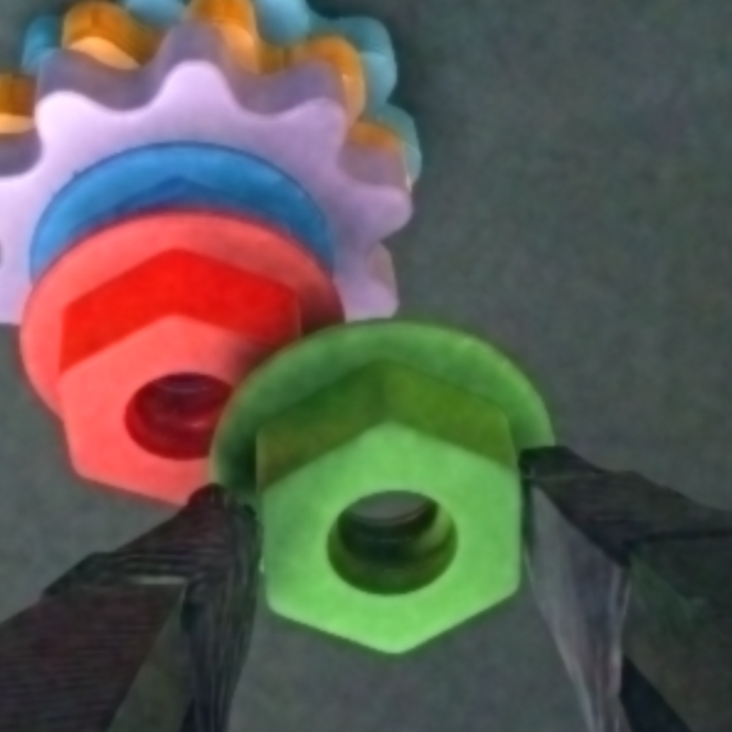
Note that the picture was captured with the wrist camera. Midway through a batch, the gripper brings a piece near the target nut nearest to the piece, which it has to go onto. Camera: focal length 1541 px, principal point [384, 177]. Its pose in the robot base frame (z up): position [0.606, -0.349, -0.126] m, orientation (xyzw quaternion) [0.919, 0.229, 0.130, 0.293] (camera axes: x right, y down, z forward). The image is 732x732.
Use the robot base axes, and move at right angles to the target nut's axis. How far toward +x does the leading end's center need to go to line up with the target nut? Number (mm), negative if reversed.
-18.4
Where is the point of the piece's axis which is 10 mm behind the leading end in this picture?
[389, 523]
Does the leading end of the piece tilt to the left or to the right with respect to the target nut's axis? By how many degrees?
right, 1°
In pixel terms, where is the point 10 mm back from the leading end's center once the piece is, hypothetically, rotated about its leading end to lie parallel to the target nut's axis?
[392, 538]
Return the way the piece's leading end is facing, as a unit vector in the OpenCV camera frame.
[-0.08, -0.44, 0.90]
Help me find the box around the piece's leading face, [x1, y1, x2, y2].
[209, 312, 552, 594]
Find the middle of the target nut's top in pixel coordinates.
[185, 419]
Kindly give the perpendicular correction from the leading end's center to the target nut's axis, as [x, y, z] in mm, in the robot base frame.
[-18.4, -7.1, 0.0]
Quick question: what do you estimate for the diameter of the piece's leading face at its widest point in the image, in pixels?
343 px
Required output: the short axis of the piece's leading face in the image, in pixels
280 px
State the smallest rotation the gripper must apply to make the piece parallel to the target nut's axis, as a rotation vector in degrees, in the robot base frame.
[9, 7, 0]
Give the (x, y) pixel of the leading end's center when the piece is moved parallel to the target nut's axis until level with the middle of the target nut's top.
[377, 426]
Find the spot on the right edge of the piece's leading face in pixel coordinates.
[552, 448]
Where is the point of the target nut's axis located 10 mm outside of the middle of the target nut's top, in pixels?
[185, 495]
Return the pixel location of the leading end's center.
[381, 460]
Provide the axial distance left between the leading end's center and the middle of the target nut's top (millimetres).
4.7 mm
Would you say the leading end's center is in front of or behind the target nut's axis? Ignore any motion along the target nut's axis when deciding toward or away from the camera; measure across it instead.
behind
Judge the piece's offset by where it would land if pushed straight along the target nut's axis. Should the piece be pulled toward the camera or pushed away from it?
pulled
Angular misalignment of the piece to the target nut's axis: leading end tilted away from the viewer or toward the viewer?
away
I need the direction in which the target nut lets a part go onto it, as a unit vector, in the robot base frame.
[0.00, 0.00, -1.00]
